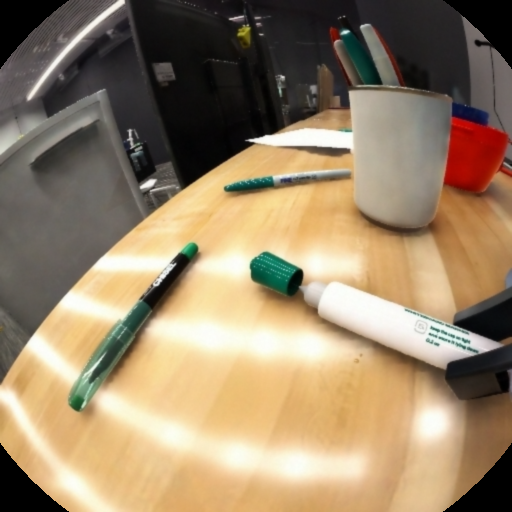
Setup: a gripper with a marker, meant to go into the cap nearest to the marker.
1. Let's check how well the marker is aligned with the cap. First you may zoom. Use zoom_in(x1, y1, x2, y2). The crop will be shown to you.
zoom_in(230, 220, 370, 360)
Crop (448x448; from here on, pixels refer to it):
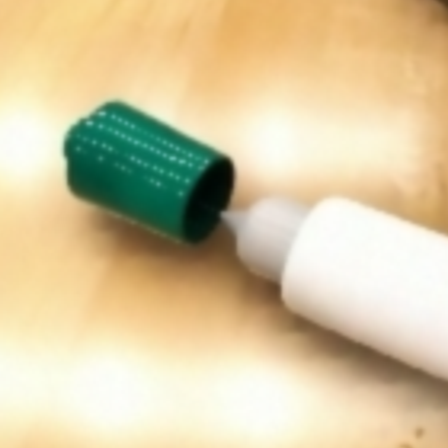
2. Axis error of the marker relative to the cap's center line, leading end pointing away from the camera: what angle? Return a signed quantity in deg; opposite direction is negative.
2
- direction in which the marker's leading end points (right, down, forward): [-0.73, -0.28, 0.62]
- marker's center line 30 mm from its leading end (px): [401, 289]
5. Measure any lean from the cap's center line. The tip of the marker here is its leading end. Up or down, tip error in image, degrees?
Down 2°
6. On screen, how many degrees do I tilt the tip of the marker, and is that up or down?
2°, up
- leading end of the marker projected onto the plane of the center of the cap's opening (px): [210, 209]
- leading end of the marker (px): [221, 214]
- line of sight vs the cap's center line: 65°
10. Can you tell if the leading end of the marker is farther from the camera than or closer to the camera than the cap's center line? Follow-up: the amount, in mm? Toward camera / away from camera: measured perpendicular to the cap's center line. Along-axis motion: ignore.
farther, 1.4 mm
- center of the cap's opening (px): [209, 201]
